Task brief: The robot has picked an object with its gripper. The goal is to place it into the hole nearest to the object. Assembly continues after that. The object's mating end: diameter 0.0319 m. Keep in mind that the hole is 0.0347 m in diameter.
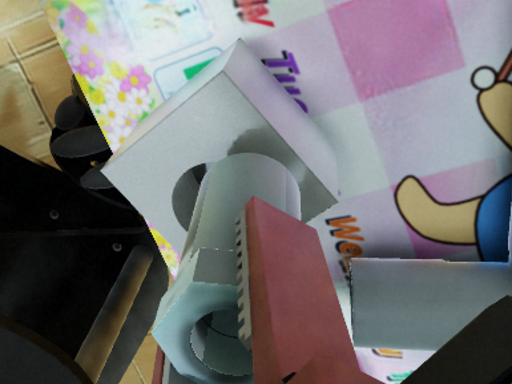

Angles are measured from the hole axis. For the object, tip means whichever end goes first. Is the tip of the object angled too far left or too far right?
Too far left
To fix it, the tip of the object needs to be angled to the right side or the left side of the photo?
It needs to be angled to the right side.
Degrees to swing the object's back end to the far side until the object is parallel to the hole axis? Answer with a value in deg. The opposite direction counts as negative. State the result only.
-2
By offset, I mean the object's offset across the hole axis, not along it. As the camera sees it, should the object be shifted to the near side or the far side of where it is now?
the far side
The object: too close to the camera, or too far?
Too close
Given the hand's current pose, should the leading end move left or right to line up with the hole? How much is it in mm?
left, 9.7 mm
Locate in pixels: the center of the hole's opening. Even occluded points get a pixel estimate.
(217, 204)
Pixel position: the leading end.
(249, 197)
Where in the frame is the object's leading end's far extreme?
(237, 238)
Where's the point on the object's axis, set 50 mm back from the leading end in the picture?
(237, 301)
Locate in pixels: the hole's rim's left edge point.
(172, 191)
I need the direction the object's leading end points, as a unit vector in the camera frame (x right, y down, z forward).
[0.15, -0.41, 0.90]
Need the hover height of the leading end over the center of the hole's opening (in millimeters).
23.9 mm
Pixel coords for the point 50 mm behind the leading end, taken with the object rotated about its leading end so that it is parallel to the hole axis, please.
(227, 293)
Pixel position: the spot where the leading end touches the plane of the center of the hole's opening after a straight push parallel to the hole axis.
(256, 166)
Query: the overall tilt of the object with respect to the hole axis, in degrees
4°
